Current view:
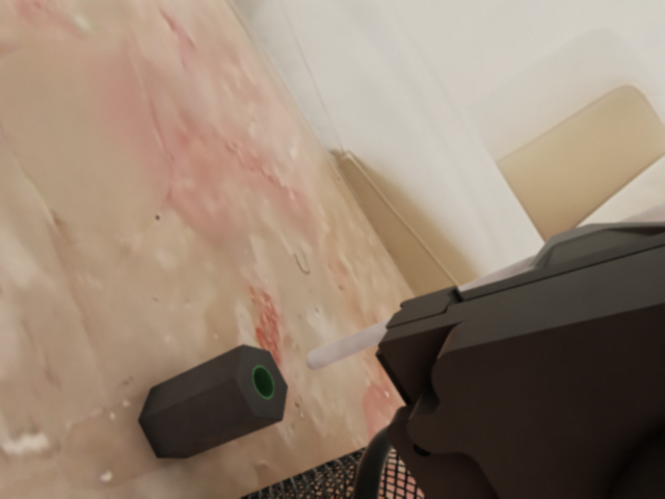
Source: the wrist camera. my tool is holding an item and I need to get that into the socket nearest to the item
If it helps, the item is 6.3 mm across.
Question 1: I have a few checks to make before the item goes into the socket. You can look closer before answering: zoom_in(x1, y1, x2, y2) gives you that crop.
zoom_in(210, 290, 380, 460)
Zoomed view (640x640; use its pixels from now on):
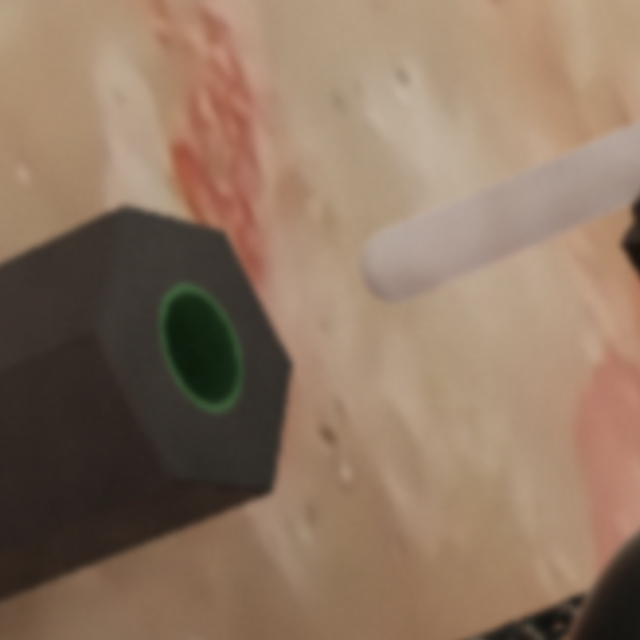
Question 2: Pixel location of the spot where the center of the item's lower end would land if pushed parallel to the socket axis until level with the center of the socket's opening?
(193, 353)
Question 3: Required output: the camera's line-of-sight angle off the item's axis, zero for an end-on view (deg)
61
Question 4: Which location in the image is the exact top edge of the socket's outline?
(180, 292)
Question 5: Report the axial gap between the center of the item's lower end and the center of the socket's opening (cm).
1.9
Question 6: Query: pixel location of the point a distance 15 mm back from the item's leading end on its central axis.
(510, 216)
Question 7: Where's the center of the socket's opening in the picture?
(201, 347)
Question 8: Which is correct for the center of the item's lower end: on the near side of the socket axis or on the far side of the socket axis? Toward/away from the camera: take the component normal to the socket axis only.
near side
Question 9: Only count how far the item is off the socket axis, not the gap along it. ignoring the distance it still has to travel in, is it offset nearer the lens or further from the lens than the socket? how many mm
nearer the lens, 2 mm
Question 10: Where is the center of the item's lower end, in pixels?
(366, 277)
